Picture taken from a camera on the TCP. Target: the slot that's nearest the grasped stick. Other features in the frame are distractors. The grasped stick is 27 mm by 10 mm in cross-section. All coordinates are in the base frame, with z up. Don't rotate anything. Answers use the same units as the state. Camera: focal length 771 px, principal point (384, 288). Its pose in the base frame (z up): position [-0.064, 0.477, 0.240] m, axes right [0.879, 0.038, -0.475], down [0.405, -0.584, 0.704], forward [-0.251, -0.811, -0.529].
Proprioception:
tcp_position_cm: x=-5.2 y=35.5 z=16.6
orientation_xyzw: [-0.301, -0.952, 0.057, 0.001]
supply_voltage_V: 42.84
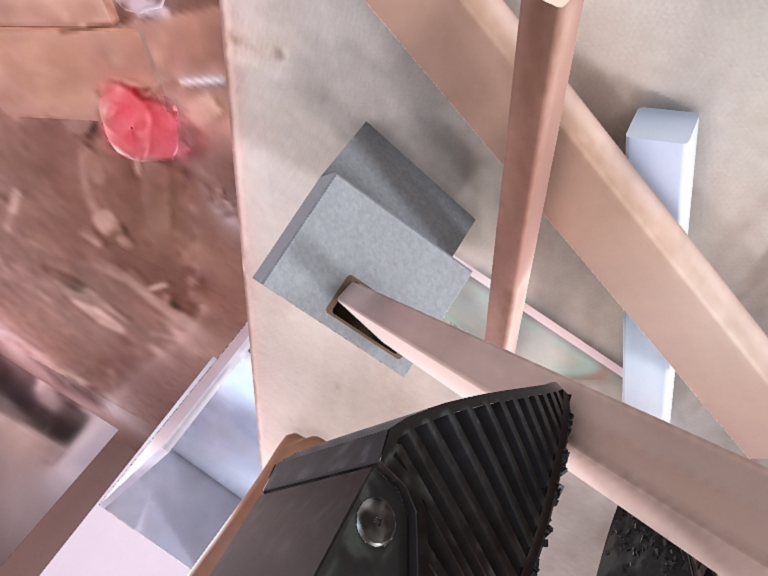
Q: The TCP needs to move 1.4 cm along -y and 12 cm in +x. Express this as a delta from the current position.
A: x=12.0 y=-1.4 z=0.0

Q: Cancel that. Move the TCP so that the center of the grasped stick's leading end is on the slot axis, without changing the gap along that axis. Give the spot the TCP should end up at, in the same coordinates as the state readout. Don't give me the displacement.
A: x=-4.9 y=35.3 z=16.6
